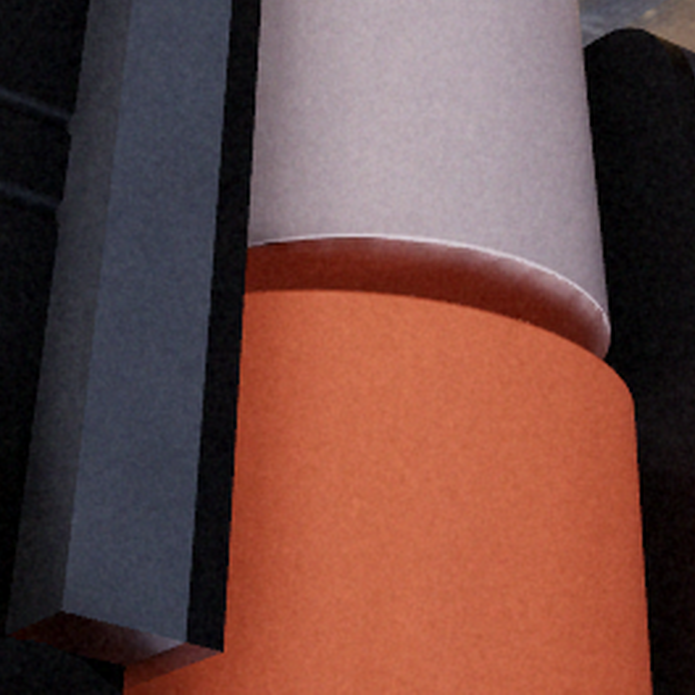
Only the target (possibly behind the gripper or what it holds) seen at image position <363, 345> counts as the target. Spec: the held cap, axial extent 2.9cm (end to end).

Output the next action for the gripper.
Shift the held cap 1 mm to the right. Then guide it straight on.
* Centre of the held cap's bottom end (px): (346, 404)
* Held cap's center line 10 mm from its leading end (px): (338, 633)
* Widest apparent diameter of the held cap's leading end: 570 px
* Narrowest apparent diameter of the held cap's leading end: 206 px
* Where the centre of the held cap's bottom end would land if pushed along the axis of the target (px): (346, 346)
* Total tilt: 2.1 degrees
